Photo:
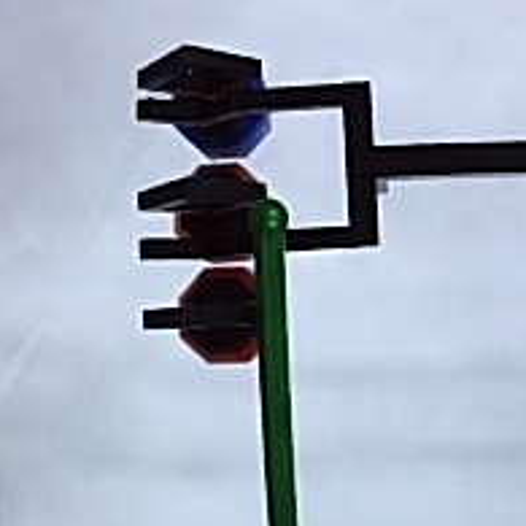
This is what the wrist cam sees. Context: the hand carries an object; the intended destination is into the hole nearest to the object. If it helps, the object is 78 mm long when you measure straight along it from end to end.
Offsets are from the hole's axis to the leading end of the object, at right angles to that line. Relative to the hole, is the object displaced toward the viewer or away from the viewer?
Toward the viewer
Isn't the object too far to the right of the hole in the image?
Yes
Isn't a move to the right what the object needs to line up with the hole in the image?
No
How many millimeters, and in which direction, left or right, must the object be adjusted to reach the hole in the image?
9 mm, left
